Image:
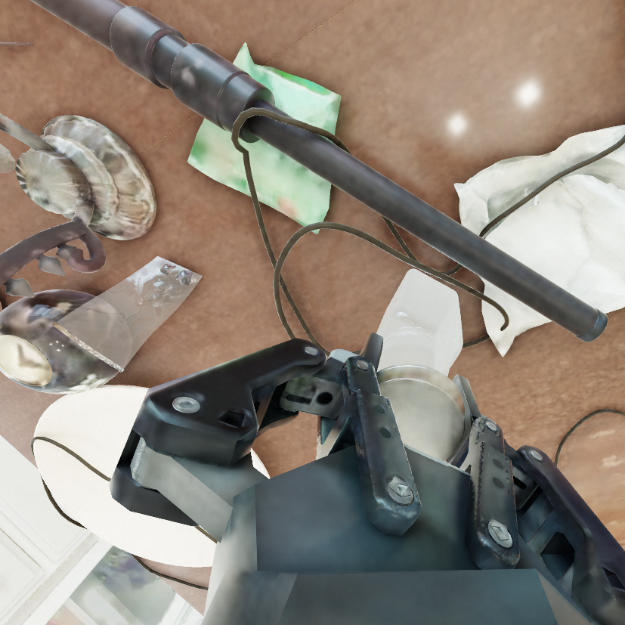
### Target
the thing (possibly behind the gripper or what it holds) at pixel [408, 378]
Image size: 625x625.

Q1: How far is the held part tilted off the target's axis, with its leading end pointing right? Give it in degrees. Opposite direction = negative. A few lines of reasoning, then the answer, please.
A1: Leading end at [409, 410]
10 mm back along its center line: [408, 426]
If it were straight, that would be at [407, 427]
The difference has a component of 0.4 px right
At about 2.57 px/mm, that's 0.4 / 2.57 = 0.2 mm
Its tail end leans asin(0.2 / 10) = 1° that way, so its leading end points left
So: -1
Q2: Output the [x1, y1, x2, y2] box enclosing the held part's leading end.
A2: [356, 362, 464, 453]
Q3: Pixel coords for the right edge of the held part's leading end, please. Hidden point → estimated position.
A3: [463, 417]
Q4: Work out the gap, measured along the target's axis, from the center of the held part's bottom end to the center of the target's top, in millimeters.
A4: 23.7 mm
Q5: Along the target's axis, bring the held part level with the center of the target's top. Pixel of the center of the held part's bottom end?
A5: [413, 378]
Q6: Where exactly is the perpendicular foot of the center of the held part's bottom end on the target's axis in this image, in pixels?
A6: [404, 409]
